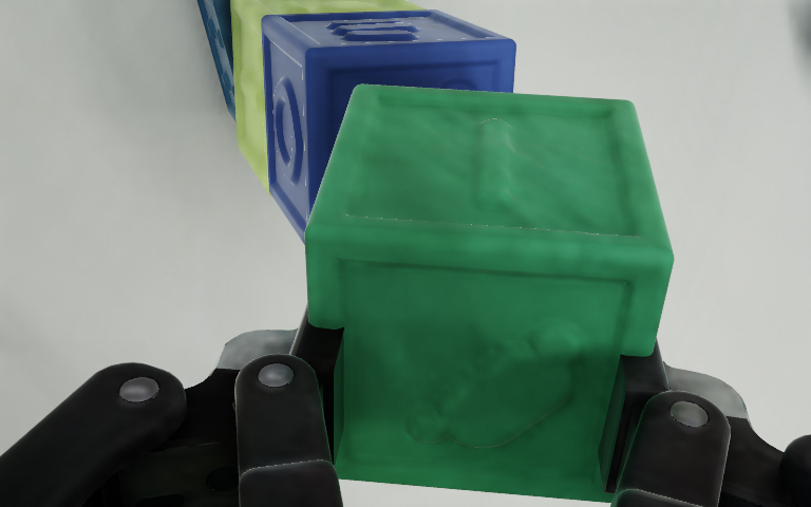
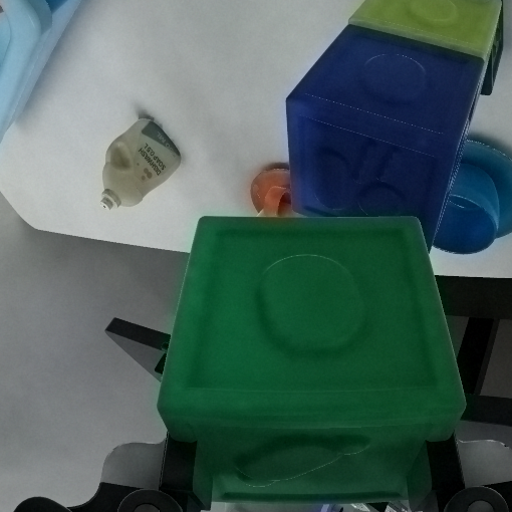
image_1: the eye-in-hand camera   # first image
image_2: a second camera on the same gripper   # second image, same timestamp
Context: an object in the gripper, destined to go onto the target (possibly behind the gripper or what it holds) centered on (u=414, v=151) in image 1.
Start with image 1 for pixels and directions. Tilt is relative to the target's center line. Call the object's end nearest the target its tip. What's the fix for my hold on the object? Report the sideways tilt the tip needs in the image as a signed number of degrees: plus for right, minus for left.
-25°
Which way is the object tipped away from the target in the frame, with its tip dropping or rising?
rising
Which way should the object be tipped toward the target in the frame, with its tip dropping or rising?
dropping
